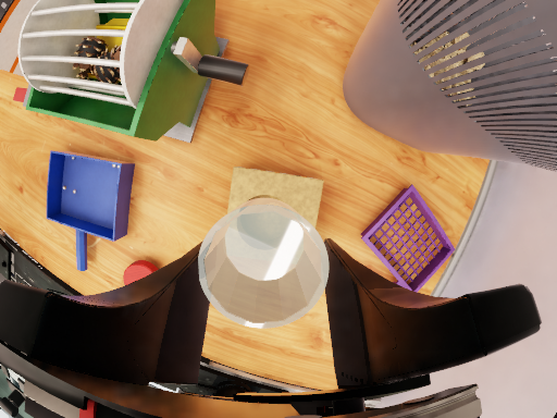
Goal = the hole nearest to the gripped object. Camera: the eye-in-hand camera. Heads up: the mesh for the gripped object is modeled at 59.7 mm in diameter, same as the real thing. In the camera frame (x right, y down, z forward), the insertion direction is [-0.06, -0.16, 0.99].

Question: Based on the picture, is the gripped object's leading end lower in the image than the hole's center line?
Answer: No
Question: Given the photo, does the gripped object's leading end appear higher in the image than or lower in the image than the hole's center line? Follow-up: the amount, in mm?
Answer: 11.5 mm higher
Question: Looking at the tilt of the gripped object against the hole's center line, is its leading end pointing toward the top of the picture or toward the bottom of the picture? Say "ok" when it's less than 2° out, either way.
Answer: Down
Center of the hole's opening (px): (264, 223)
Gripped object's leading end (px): (264, 240)
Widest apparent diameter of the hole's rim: 56 px
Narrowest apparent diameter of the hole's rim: 55 px
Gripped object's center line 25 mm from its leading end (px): (264, 249)
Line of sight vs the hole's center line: 13°
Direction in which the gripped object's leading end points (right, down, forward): [-0.04, -0.09, 1.00]
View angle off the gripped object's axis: 12°
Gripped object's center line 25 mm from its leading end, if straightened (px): (264, 252)
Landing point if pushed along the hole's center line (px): (264, 213)
